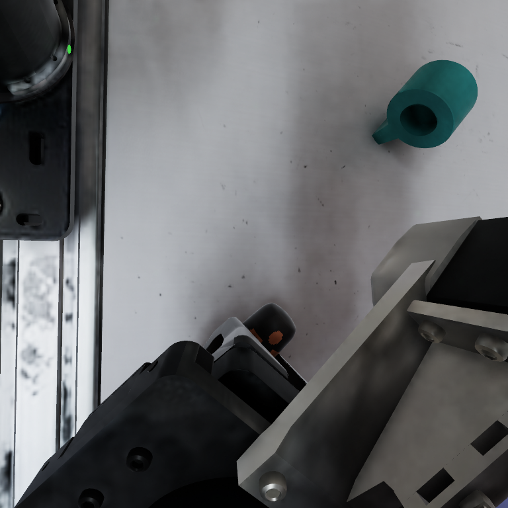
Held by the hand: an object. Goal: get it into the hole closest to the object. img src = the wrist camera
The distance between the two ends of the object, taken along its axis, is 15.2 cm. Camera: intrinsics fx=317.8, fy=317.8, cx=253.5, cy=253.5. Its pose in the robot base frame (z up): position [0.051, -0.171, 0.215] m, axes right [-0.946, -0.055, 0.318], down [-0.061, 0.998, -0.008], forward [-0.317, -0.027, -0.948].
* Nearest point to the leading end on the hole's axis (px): (266, 302)
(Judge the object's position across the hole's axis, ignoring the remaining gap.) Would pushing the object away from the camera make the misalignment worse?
No
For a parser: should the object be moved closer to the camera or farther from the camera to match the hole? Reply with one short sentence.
It should be moved farther from the camera.
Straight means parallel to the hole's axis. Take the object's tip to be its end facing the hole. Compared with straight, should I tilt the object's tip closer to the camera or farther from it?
Farther from the camera.
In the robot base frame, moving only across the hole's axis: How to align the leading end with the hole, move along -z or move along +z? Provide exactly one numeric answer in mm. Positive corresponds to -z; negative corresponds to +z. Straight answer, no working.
+19
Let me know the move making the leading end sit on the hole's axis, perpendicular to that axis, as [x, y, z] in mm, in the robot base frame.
[4.2, -3.5, -18.9]
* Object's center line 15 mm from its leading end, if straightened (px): (268, 336)
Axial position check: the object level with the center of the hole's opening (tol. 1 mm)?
No
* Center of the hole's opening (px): (417, 120)
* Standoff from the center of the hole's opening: 164 mm
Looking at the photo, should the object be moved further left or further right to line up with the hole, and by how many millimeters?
Further left, 12 mm
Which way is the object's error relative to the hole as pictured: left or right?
Right
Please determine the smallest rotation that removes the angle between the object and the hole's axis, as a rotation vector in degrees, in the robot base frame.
[16, -14, -1]
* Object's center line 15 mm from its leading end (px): (265, 332)
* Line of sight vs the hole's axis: 44°
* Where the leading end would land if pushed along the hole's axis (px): (446, 115)
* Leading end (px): (286, 314)
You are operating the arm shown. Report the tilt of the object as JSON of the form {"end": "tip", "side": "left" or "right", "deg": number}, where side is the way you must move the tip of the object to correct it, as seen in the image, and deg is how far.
{"end": "tip", "side": "left", "deg": 7}
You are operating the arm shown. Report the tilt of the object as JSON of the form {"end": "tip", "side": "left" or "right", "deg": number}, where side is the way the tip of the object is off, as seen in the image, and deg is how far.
{"end": "tip", "side": "right", "deg": 7}
